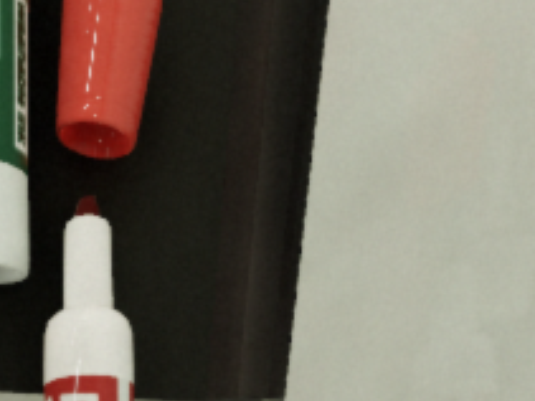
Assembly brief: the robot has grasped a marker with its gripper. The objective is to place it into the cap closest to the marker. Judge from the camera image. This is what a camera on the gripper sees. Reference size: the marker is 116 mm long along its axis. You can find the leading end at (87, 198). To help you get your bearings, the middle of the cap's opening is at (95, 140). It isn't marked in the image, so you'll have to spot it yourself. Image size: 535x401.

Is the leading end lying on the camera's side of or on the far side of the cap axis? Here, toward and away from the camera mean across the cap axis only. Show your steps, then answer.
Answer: Leading end at (87, 198), cap at (95, 140)
Gap along the axis ≈ 11.6 mm
Pushed straight in, it lands at (95, 128)
Its miss has a component of 12.5 px towards the camera
Scale that way ≈ 2.57 px/mm
Offset = 12.5 / 2.57 = 4.9 mm
Answer: Camera's side
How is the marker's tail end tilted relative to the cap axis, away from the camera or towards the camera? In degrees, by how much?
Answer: 10° towards
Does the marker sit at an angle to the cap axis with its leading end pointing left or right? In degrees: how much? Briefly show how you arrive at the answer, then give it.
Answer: Leading end at (87, 198)
30 mm back along its center line: (88, 361)
If it were straight, that would be at (66, 365)
The difference has a component of 20.8 px right
At about 5.05 px/mm, that's 20.8 / 5.05 = 4.1 mm
Its tail end leans asin(4.1 / 30) = 8° that way, so its leading end points left
Answer: 8° left
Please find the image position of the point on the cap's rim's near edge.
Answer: (97, 123)
